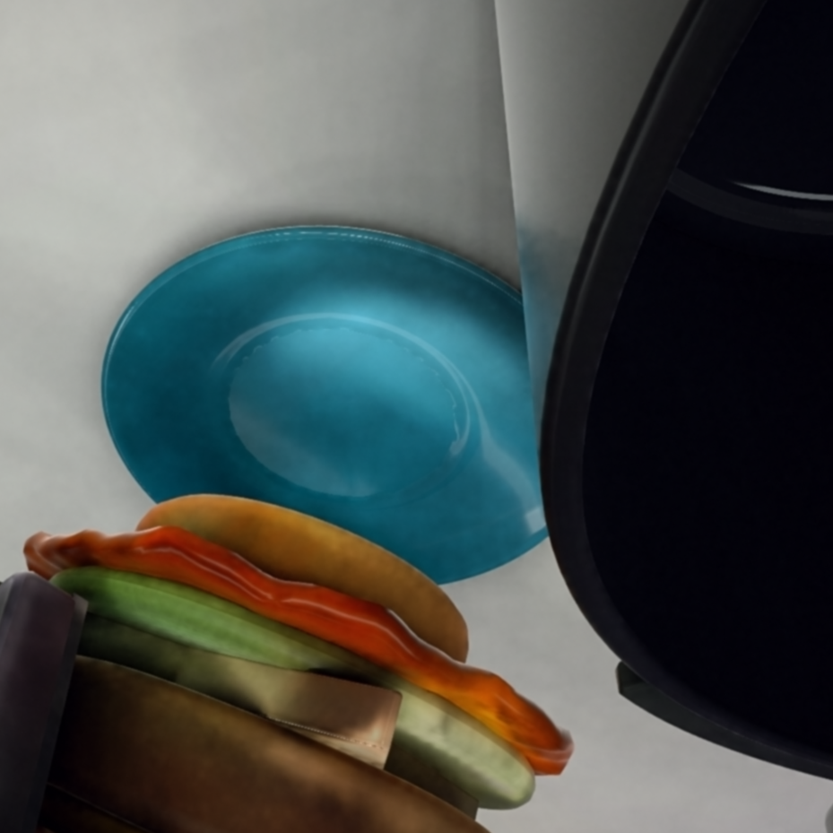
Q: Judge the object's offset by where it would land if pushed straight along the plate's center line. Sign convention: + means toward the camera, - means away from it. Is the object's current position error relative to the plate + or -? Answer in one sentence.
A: The error is +.
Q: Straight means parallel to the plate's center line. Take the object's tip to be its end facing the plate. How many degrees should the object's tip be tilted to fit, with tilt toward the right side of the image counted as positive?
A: -7°
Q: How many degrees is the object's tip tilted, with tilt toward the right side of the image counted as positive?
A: 7°
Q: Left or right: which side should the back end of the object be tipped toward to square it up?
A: Right
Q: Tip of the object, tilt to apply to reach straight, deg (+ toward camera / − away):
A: -15°
